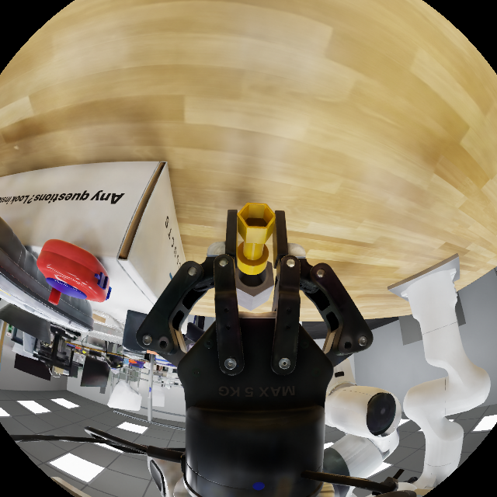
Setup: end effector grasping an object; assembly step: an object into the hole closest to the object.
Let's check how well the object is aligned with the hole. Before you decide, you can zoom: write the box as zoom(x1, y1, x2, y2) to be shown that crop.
zoom(180, 170, 310, 300)
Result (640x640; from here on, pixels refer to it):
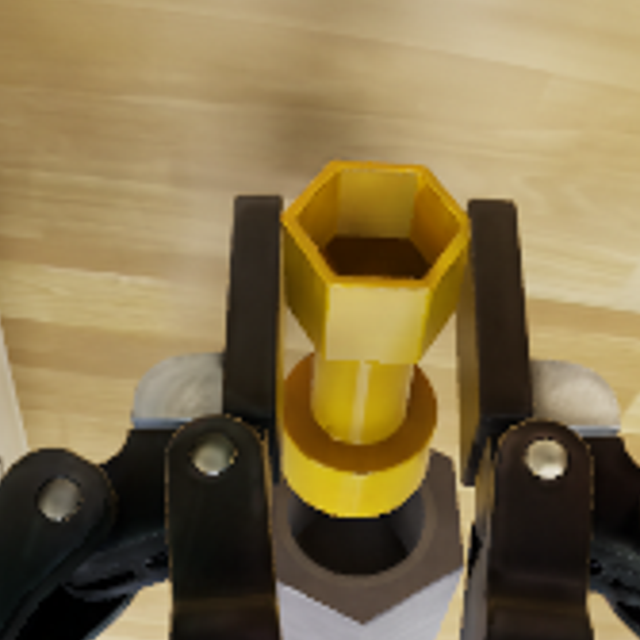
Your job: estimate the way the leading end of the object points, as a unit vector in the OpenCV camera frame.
[-0.04, 0.56, 0.83]
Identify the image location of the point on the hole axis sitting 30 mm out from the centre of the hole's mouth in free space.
[365, 446]
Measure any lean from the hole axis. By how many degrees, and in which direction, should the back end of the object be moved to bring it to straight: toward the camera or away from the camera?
2°, toward the camera
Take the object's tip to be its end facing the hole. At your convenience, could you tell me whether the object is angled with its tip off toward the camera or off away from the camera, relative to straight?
Toward
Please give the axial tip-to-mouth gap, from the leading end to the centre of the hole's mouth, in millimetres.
27.7
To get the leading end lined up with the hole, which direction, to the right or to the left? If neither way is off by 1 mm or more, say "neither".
Right
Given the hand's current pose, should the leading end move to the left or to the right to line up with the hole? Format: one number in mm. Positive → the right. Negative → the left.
+2.2
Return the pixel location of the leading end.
[353, 452]
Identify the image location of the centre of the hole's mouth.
[356, 512]
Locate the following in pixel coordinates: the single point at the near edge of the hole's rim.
[348, 576]
